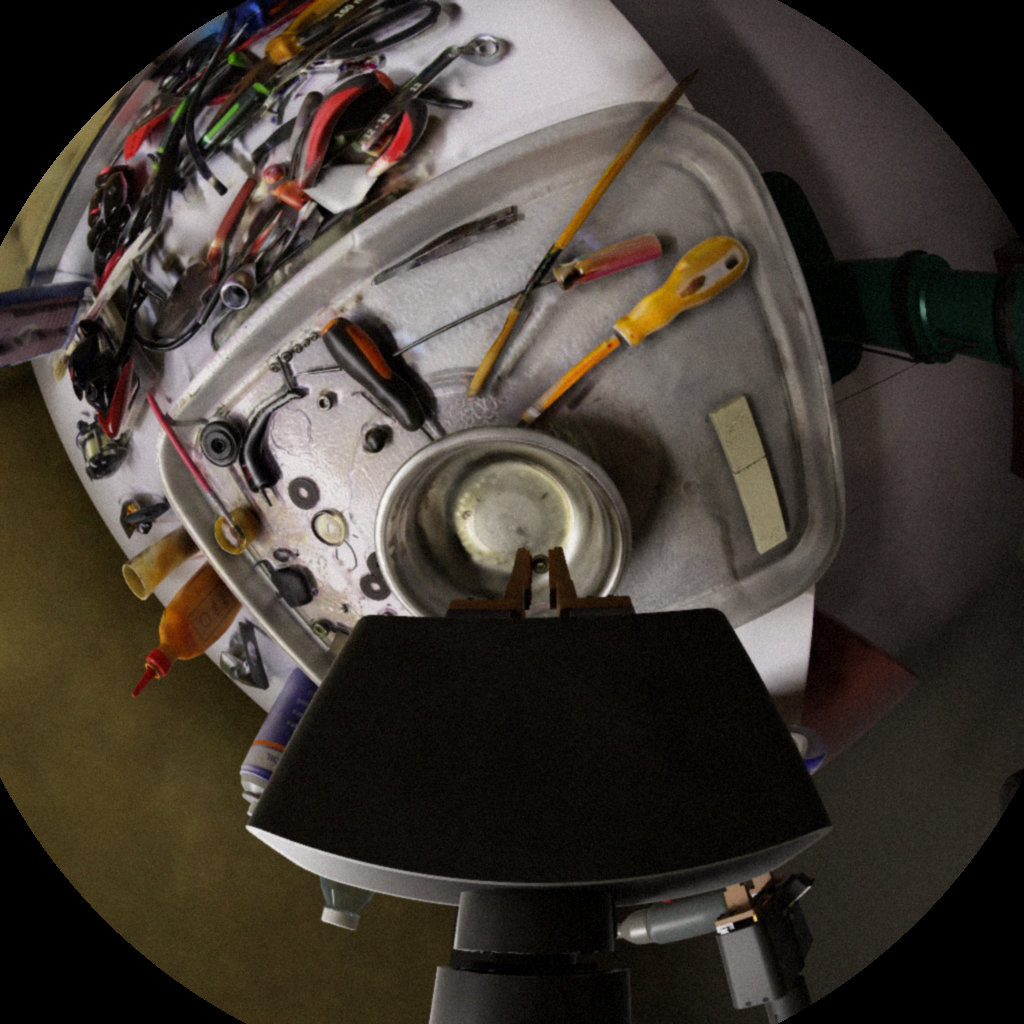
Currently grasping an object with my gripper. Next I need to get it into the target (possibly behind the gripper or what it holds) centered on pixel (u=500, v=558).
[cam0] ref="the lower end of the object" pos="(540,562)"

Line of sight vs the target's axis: 33 degrees
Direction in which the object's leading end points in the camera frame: [0.06, -0.42, 0.90]
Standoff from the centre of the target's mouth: 3.0 mm
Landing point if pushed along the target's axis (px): (540,559)
